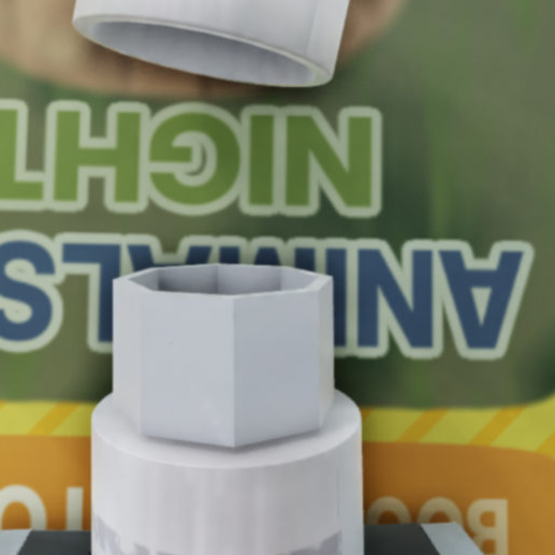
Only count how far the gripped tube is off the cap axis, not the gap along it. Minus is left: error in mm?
7 mm

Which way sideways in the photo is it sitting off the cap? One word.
right

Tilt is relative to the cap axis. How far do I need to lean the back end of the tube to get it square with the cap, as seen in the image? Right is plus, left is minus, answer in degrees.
-12°

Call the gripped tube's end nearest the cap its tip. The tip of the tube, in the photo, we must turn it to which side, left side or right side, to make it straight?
right

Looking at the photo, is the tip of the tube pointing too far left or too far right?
It's pointing too far left.
